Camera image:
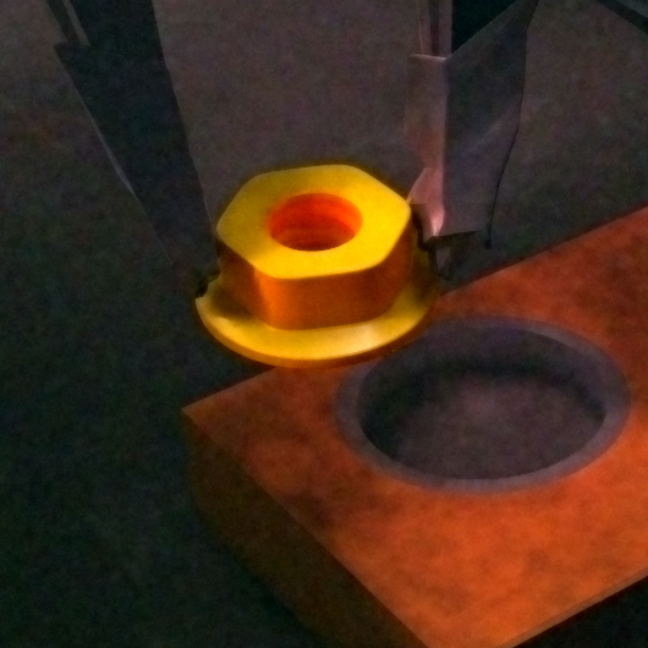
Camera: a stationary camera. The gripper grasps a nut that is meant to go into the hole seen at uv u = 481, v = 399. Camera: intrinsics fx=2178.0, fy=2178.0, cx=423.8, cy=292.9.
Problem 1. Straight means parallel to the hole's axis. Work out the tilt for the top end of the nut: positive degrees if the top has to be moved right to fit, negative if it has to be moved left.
-2°
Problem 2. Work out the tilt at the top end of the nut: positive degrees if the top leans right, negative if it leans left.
+2°
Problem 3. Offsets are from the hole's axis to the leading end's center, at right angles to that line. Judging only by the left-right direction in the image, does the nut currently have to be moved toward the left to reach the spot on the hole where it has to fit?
No
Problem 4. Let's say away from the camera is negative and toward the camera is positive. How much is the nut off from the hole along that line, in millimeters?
+8 mm
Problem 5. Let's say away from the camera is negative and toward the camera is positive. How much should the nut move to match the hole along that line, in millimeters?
-8 mm
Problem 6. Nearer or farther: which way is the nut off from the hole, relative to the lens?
Nearer
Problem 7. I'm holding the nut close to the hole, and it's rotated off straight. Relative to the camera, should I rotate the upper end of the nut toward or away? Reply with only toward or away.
away
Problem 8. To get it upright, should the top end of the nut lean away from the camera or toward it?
away
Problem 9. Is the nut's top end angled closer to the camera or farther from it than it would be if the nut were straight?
It's angled closer to the camera.
